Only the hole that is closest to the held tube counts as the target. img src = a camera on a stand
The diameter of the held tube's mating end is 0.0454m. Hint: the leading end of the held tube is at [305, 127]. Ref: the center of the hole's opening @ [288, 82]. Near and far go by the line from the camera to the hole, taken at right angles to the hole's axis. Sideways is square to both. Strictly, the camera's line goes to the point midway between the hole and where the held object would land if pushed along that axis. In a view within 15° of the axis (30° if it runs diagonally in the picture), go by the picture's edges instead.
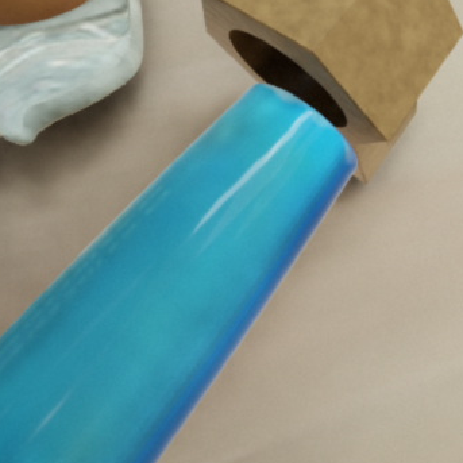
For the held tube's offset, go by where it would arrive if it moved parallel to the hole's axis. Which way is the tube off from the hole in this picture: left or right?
right
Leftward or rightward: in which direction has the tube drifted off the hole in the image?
Rightward
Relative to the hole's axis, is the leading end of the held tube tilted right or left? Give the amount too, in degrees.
right, 1.4°
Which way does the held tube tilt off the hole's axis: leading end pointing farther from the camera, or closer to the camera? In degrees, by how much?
farther, 6.7°
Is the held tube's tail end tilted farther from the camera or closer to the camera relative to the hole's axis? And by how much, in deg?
closer, 6.7°
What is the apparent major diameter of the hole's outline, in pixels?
149 px
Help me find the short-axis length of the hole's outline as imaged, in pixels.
34 px
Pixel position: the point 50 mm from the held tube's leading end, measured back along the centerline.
[193, 263]
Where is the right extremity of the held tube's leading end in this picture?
[355, 168]
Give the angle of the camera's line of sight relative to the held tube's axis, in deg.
73.4°
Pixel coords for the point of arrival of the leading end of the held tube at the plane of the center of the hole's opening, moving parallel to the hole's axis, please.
[322, 105]
